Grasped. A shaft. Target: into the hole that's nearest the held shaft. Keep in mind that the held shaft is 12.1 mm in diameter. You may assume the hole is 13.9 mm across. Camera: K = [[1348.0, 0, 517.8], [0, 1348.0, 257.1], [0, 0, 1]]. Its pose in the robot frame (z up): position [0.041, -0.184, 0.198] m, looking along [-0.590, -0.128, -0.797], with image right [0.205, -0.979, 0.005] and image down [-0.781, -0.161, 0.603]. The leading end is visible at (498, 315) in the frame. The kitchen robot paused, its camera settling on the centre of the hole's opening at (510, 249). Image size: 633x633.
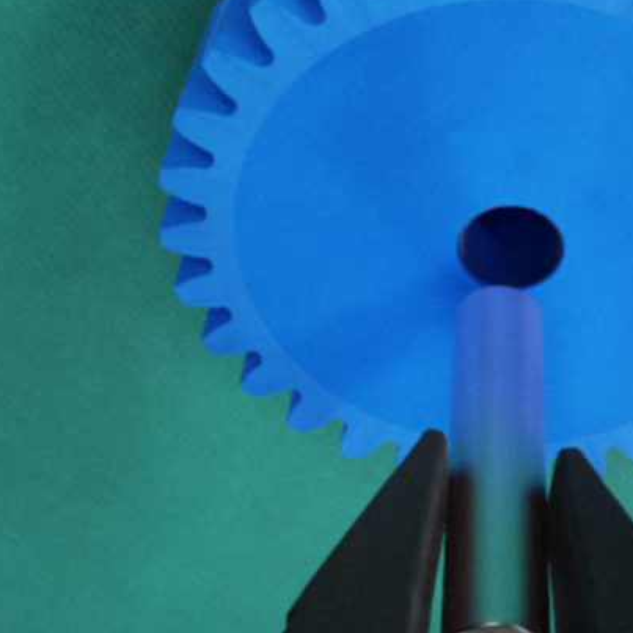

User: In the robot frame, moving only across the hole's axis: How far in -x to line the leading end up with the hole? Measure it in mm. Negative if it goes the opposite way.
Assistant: -6.6
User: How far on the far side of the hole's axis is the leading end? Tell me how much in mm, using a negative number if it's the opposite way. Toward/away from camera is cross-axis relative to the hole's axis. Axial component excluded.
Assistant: 6.4
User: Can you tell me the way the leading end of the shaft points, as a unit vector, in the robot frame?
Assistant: [0.08, 0.02, -1.00]
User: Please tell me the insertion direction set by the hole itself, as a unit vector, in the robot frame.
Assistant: [0.00, 0.00, -1.00]
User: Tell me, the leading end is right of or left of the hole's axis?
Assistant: left
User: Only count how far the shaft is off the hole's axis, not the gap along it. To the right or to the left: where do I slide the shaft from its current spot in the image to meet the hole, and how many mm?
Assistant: To the right, 1.7 mm
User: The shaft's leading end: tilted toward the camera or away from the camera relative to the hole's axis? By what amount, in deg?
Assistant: toward, 4°
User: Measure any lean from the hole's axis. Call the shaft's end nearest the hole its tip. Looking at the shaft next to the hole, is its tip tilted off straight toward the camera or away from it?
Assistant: Its tip is tilted off toward the camera.
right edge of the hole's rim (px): (560, 249)
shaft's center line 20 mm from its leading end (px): (497, 425)
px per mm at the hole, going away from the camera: 5.7
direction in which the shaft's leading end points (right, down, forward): [-0.01, -0.66, 0.75]
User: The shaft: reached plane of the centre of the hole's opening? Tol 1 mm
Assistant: no
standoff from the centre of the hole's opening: 6.8 mm
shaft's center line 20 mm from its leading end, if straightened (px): (496, 416)
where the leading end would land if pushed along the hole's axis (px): (498, 285)
